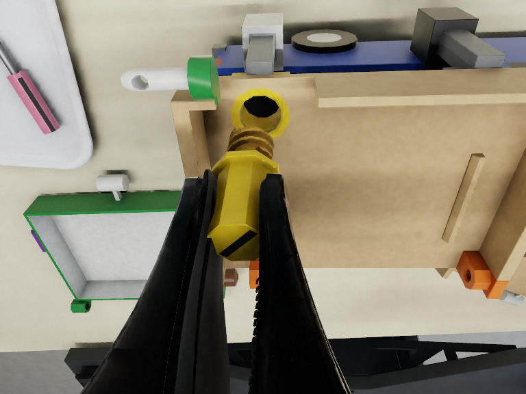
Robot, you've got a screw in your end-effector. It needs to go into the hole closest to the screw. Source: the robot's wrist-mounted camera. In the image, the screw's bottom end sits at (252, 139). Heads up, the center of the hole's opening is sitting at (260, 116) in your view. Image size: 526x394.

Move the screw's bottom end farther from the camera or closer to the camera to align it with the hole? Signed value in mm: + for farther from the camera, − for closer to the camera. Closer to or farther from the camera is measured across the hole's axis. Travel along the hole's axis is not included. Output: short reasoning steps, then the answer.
Leading end at (252, 139), hole at (260, 116)
Gap along the axis ≈ 26.5 mm
Pushed straight in, it lands at (255, 111)
Its miss has a component of 4.4 px closer to the camera
Scale that way ≈ 1.99 px/mm
Offset = 4.4 / 1.99 = 2.2 mm
Answer: +2.2

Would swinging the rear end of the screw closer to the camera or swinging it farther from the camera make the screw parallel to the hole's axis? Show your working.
If it were straight, the screw would be seen about 29° from end-on
It's seen about 38° from end-on
Its rear end leans 38 - 29 = 9° farther from the camera, so its leading end points closer to the camera
Answer: Closer

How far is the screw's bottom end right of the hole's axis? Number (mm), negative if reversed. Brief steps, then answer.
Leading end at (252, 139), hole at (260, 116)
Gap along the axis ≈ 26.5 mm
Pushed straight in, it lands at (255, 111)
Its miss has a component of 5.3 px left
Scale that way ≈ 2.15 px/mm
Offset = 5.3 / 2.15 = 2.5 mm
Answer: -2.5

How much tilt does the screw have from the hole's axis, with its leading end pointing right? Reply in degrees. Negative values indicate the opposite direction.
+1
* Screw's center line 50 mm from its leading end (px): (238, 238)
